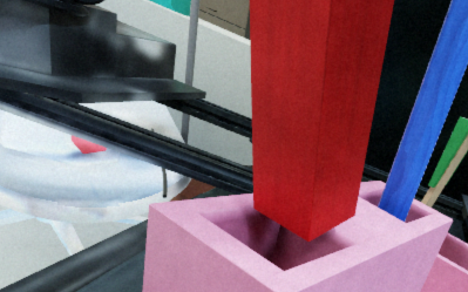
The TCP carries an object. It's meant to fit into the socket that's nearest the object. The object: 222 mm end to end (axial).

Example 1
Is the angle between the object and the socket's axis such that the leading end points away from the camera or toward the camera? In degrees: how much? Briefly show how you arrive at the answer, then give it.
If it were straight, the object would be seen about 67° from end-on
It's seen about 56° from end-on
Its back end leans 67 - 56 = 11° toward the camera, so its leading end points away from the camera
Answer: away, 11°
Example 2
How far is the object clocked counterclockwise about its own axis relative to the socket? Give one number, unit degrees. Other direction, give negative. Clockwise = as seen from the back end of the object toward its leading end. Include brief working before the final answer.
Across its leading end, its midline runs from (280, 197) to (333, 228)
Matched to the socket, that would run from (281, 197) to (333, 228)
So it's rolled about 1° counterclockwise
Answer: 1
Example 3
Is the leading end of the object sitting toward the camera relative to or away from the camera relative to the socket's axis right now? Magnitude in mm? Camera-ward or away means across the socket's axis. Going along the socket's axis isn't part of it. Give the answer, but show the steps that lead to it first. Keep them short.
Leading end at (306, 212), socket at (284, 229)
Gap along the axis ≈ 4.6 mm
Pushed straight in, it lands at (301, 231)
Its miss has a component of 2.8 px away from the camera
Scale that way ≈ 2.02 px/mm
Offset = 2.8 / 2.02 = 1.4 mm
Answer: away, 1.4 mm
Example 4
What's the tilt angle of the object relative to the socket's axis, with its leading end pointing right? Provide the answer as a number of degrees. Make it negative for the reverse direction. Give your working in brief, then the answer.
Leading end at (306, 212)
30 mm back along its center line: (319, 64)
If it were straight, that would be at (346, 68)
The difference has a component of 26.8 px left
At about 6.15 px/mm, that's 26.8 / 6.15 = 4.4 mm
Its back end leans asin(4.4 / 30) = 8° that way, so its leading end points right
Answer: 8
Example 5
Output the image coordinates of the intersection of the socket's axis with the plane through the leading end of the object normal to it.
(289, 210)
